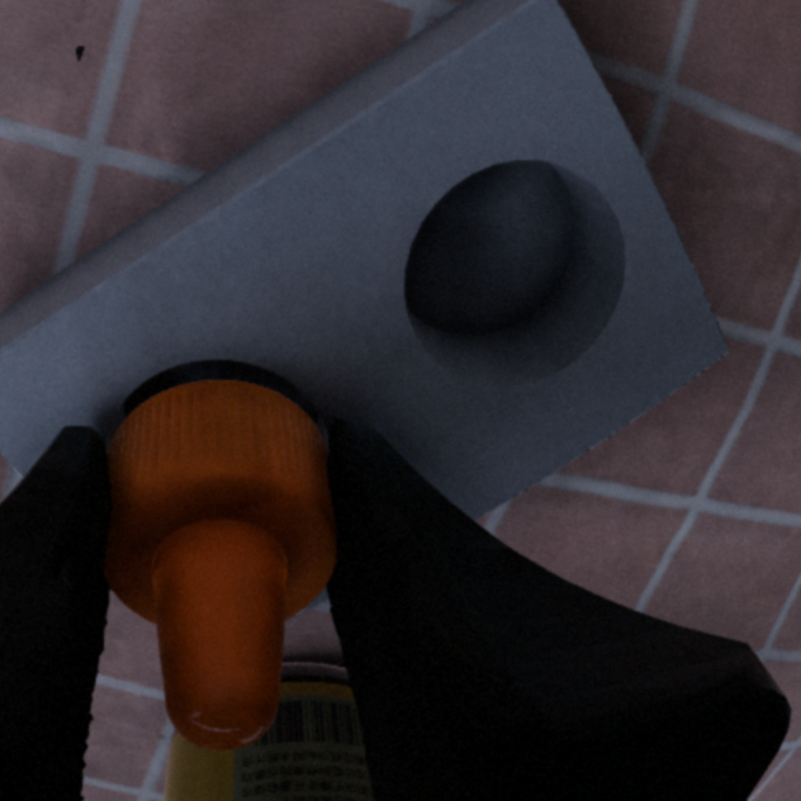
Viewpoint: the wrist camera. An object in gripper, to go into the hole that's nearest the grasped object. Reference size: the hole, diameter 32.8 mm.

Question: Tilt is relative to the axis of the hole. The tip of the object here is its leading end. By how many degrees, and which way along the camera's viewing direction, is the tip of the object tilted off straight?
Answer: 7° toward the camera
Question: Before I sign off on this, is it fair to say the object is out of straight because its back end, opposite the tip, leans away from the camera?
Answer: Yes
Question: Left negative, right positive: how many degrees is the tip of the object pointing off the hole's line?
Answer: -4°
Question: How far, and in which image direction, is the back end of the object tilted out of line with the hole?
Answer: 4° to the right
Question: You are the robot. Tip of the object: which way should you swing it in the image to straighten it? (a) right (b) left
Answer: a
